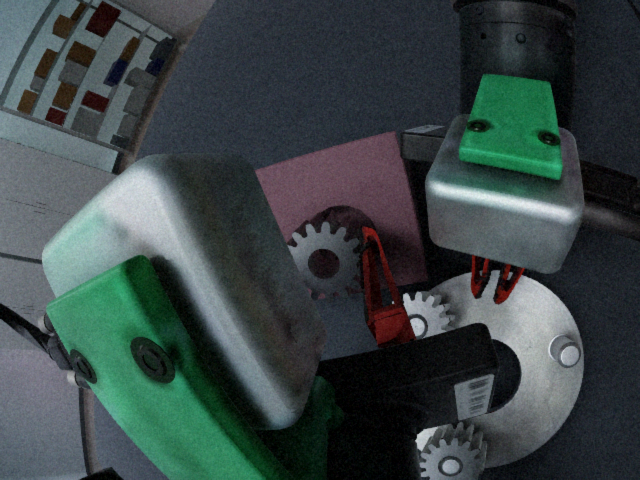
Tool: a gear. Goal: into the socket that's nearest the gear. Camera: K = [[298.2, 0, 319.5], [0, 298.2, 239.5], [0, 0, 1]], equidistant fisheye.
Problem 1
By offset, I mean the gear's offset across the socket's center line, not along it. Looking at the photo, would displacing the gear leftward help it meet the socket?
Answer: No

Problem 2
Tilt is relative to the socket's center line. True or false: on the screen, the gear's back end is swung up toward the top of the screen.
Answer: False

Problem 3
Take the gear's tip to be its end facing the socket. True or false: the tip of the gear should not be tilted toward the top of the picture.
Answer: True

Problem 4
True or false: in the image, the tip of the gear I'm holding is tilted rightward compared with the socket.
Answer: False

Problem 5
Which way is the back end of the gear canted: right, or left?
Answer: It's canted right.

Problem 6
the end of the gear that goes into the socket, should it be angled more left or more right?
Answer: right

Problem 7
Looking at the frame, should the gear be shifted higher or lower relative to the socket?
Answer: Higher

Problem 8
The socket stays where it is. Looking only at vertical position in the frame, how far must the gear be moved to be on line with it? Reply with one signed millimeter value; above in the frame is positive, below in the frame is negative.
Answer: +2 mm
